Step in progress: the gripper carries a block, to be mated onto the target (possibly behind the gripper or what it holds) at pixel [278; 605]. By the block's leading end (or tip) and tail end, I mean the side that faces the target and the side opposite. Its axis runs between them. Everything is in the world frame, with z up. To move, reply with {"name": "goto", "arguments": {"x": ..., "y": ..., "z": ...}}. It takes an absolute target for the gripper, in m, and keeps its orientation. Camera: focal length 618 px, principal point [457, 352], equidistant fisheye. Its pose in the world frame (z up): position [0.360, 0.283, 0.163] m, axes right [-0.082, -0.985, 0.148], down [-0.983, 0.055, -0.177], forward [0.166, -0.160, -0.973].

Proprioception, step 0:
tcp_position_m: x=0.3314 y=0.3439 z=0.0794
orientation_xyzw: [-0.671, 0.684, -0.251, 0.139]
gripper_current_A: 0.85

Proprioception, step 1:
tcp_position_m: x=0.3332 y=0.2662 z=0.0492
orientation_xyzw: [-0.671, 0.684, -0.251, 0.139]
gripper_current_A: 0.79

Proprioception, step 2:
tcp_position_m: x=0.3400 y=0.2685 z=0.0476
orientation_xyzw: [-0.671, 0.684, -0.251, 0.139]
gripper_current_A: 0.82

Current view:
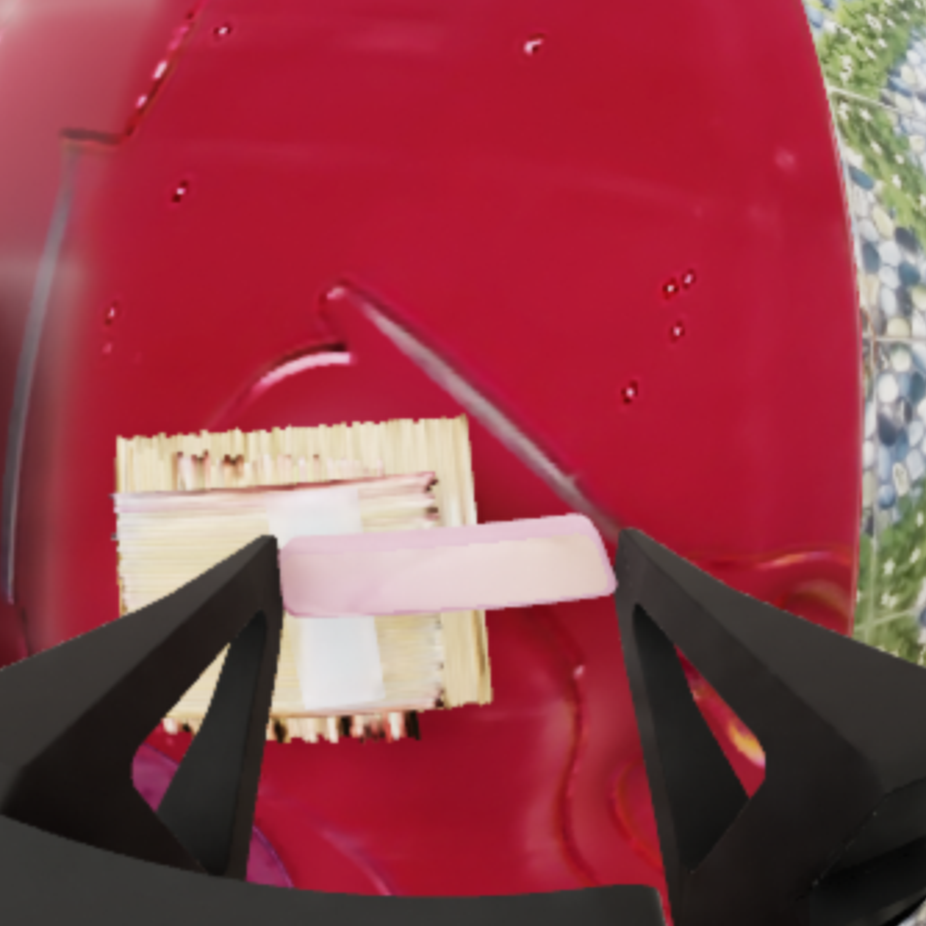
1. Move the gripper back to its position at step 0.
{"name": "goto", "arguments": {"x": 0.3314, "y": 0.3439, "z": 0.0794}}
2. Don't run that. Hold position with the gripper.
{"name": "goto", "arguments": {"x": 0.3400, "y": 0.2685, "z": 0.0476}}
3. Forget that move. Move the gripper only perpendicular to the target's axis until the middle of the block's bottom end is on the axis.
{"name": "goto", "arguments": {"x": 0.3317, "y": 0.3036, "z": 0.0476}}
